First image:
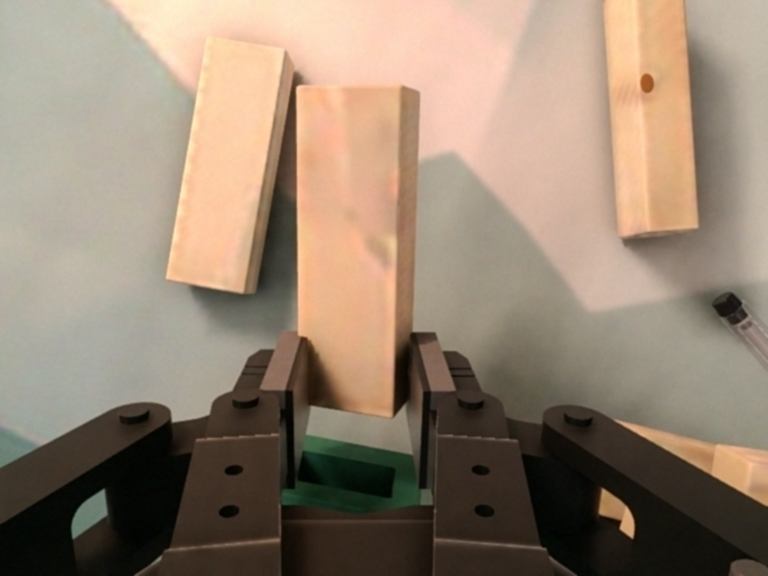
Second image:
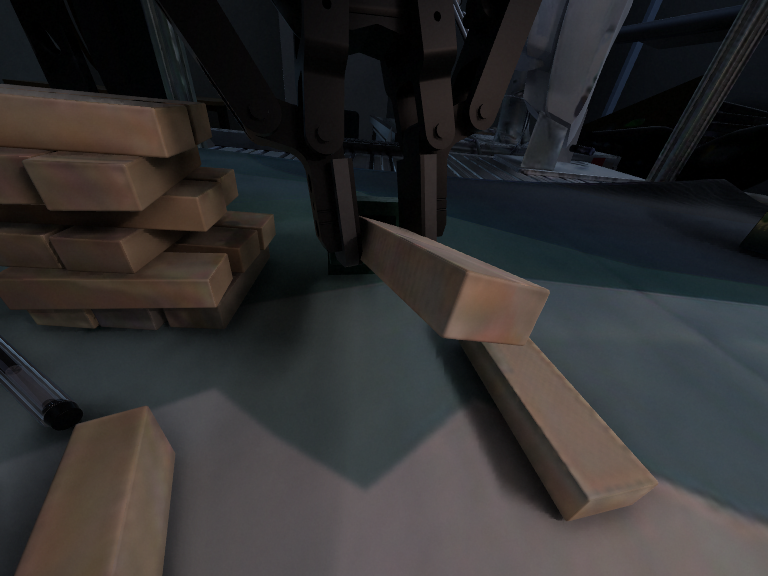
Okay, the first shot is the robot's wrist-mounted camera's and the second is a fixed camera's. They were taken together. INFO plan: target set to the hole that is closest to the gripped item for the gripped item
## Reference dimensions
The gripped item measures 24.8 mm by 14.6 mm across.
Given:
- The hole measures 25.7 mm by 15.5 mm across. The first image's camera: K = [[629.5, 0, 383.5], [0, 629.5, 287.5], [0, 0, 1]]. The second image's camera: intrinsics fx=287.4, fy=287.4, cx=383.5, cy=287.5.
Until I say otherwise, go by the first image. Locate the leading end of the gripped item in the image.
[355, 401]
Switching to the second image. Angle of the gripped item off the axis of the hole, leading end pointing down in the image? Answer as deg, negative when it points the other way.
-1
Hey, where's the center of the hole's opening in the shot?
[370, 231]
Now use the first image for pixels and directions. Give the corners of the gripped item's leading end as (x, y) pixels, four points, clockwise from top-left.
[297, 404], [322, 384], [411, 398], [393, 420]
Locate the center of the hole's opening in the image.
[345, 473]
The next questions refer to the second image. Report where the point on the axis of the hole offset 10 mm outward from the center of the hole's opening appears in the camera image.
[374, 234]
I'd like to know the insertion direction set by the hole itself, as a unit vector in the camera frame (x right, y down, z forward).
[-0.22, -0.36, 0.91]
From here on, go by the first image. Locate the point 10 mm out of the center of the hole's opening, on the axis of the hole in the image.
[351, 437]
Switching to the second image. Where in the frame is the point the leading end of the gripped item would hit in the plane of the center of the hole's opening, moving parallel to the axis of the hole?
[371, 230]
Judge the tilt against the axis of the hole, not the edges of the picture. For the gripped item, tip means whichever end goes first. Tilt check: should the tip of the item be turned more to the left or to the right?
right
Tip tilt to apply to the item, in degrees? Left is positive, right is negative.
-8°
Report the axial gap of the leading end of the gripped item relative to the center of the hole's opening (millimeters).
20.1 mm
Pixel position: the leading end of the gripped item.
[379, 239]
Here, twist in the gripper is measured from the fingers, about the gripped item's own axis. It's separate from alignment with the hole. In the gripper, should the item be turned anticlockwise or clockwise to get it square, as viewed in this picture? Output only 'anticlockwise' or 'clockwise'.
anticlockwise
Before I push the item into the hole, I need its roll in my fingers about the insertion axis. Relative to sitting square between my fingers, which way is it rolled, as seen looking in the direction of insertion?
Clockwise
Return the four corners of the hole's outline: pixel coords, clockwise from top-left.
[344, 214], [396, 215], [394, 246], [344, 246]
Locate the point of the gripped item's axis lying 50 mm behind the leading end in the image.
[438, 275]
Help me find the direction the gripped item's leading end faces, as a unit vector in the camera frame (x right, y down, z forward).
[-0.35, -0.36, 0.86]
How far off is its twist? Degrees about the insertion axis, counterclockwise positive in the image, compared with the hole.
-15
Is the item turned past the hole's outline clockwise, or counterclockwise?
clockwise
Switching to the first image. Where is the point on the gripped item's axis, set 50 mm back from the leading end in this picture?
[358, 200]
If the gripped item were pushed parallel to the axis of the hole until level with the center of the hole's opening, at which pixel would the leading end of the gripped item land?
[343, 473]
